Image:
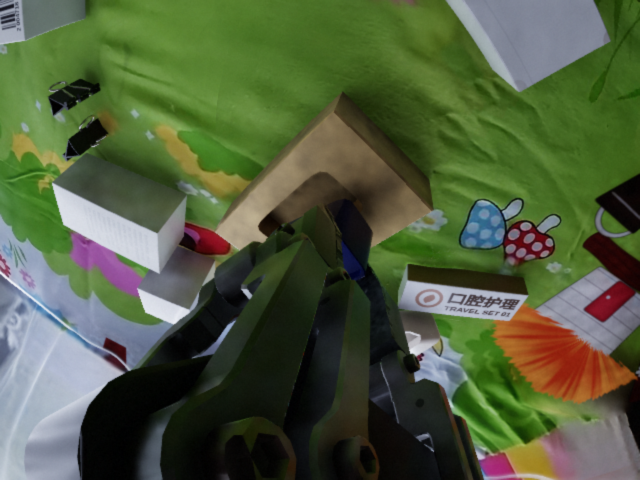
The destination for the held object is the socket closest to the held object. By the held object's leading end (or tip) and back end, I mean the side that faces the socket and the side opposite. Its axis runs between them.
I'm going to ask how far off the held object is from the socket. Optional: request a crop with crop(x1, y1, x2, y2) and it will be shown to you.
crop(200, 120, 420, 340)
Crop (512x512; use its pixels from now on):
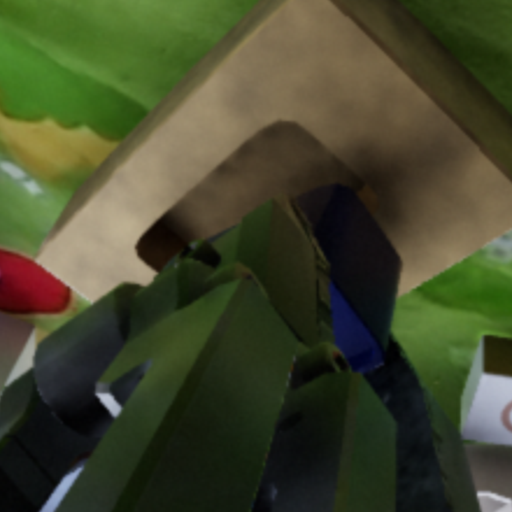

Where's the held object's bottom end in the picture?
(280, 262)

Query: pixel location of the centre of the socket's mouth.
(248, 228)

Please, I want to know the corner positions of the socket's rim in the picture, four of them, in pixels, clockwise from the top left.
(125, 248), (282, 108), (391, 206), (222, 321)

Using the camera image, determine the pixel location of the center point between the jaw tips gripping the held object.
(315, 256)

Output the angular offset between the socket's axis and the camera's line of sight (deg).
42

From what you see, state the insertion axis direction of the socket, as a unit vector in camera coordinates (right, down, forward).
[0.19, -0.68, 0.71]

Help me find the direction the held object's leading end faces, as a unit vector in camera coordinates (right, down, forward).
[0.29, -0.62, 0.73]

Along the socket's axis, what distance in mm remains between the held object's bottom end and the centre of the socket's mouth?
3 mm

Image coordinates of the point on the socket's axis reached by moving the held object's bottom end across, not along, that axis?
(244, 239)

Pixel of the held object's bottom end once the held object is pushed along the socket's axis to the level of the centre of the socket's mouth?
(283, 251)

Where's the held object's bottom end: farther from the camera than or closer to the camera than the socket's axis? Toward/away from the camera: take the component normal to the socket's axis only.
Farther

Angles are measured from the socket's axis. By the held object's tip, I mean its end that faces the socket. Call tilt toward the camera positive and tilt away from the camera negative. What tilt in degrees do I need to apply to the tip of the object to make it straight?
+2°

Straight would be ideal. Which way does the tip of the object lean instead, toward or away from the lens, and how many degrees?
Away from the lens, 2°

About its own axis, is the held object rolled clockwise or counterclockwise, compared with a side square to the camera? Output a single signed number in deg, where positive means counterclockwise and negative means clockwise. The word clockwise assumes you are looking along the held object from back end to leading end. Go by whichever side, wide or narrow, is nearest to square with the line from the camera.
-33

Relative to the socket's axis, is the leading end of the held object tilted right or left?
Right

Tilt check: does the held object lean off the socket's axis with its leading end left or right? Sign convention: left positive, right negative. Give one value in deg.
-7

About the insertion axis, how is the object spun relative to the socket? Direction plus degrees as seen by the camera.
CW 10°

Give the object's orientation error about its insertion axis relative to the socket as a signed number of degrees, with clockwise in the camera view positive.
10°

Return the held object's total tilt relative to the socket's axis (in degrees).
7
